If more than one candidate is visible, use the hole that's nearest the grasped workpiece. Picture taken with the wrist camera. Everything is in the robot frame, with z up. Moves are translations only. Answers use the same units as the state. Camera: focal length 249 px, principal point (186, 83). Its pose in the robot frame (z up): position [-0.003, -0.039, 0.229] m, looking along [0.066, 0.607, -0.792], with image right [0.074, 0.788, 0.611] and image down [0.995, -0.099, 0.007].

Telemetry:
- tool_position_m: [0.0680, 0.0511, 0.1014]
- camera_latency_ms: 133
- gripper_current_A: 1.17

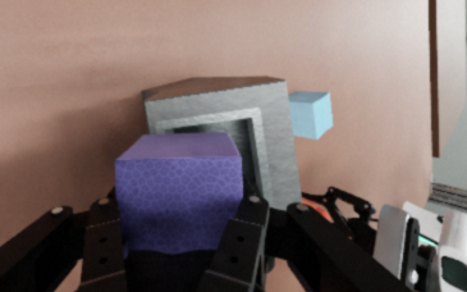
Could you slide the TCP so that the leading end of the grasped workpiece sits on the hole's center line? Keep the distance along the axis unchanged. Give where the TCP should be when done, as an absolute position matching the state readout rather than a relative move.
[0.0634, 0.0656, 0.1150]

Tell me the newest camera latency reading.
133 ms

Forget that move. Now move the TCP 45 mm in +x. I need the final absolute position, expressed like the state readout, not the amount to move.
[0.1130, 0.0511, 0.1014]
